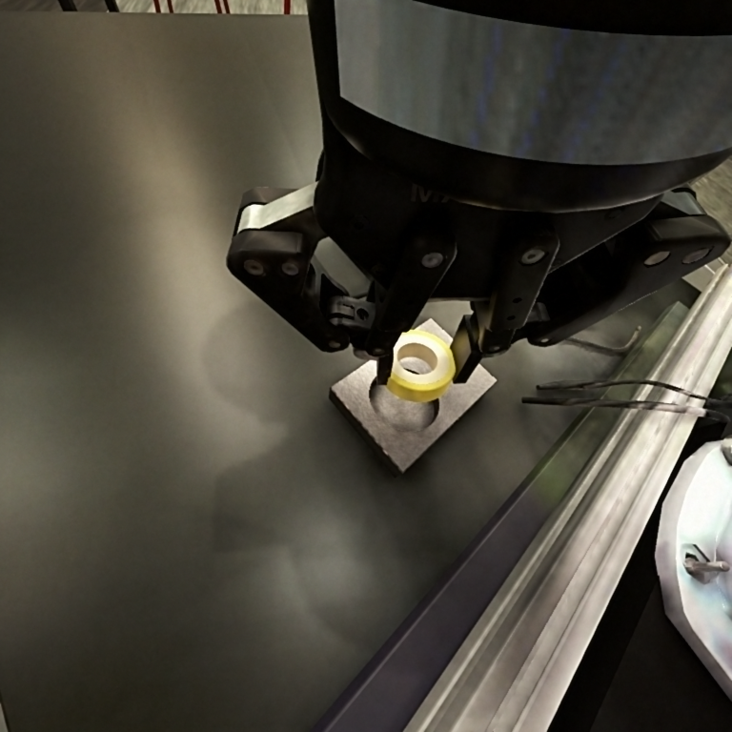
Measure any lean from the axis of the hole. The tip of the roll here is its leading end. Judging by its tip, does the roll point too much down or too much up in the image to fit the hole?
down
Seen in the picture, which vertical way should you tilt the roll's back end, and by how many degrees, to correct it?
Down, 3°
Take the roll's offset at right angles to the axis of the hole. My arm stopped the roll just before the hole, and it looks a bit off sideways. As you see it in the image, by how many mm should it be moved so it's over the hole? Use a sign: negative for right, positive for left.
+2 mm
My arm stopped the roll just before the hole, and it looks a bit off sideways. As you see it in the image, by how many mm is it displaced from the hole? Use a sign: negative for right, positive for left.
-2 mm
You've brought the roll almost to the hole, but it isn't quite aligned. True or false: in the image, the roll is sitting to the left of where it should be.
False
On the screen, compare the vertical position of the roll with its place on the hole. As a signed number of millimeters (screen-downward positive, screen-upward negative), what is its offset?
-10 mm
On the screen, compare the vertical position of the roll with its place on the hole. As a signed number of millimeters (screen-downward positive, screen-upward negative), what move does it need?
+10 mm
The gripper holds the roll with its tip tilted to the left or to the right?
The tip is tilted to the right.
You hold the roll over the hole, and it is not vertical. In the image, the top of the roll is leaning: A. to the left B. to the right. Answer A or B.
A
